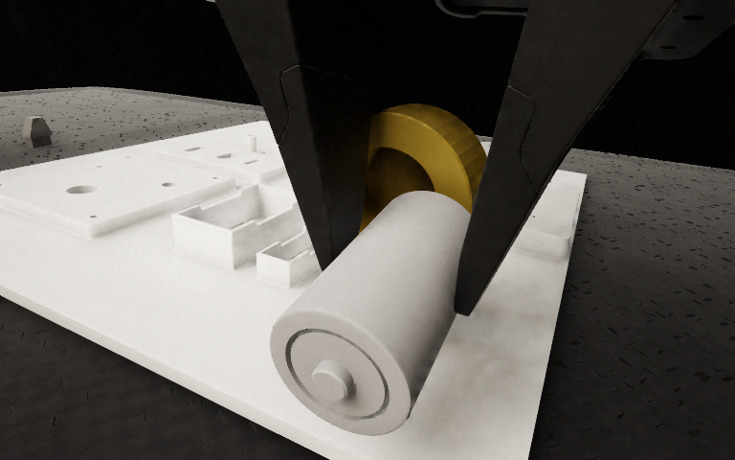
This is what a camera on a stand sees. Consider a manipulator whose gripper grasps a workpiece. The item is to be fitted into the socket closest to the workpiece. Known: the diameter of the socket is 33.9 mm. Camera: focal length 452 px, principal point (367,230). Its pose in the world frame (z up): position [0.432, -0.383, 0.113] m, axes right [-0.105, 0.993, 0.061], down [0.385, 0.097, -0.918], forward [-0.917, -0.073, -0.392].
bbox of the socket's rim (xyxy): [339, 147, 436, 251]
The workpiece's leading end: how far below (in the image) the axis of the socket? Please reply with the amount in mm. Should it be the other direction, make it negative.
+9
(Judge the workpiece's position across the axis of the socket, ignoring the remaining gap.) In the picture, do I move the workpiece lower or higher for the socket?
Move it higher in the picture.
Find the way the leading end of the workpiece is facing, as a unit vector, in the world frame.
[-0.93, 0.33, 0.14]
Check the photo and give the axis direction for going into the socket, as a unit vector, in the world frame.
[-0.94, 0.35, 0.00]
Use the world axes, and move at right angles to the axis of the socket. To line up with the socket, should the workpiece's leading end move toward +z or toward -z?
+z
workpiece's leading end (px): (429,239)
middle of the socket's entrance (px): (385,200)
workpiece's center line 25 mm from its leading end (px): (398,285)
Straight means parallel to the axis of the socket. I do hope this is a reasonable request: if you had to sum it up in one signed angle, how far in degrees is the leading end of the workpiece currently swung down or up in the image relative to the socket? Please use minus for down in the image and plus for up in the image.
+8°
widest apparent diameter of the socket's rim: 107 px
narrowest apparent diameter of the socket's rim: 93 px
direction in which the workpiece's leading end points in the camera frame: [0.43, -0.46, 0.78]
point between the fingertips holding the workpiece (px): (388,288)
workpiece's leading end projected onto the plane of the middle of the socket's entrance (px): (434,235)
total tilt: 8 degrees
